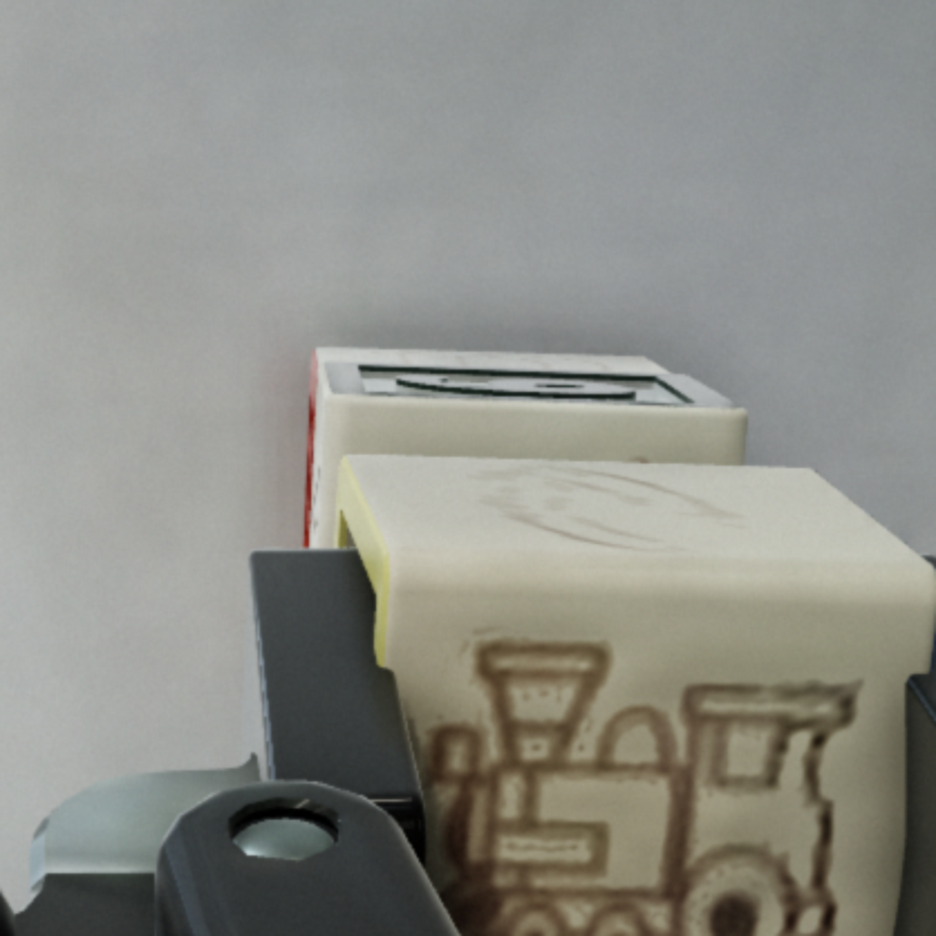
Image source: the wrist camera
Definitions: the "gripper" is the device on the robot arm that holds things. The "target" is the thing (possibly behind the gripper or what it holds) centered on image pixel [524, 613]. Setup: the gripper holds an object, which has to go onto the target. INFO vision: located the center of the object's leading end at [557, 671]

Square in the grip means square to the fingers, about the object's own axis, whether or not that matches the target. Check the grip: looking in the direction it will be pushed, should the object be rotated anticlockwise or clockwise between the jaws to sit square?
It should be rotated anticlockwise between the jaws.

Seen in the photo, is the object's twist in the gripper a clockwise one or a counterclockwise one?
It's a clockwise twist.

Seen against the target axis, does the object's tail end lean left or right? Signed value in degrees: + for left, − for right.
-4

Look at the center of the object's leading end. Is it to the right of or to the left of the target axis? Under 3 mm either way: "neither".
neither

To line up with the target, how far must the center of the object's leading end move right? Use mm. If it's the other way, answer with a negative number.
-0.2

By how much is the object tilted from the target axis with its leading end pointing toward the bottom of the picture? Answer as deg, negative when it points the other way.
-5

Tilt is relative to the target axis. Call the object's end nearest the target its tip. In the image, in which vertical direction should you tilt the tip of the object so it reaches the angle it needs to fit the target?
Down

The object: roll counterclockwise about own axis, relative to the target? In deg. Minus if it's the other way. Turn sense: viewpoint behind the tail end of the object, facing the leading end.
0
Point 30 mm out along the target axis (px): [569, 697]
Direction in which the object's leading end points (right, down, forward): [0.00, -0.28, 0.96]
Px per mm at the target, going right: 14.0
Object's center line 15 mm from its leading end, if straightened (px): [583, 719]
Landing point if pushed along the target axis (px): [528, 616]
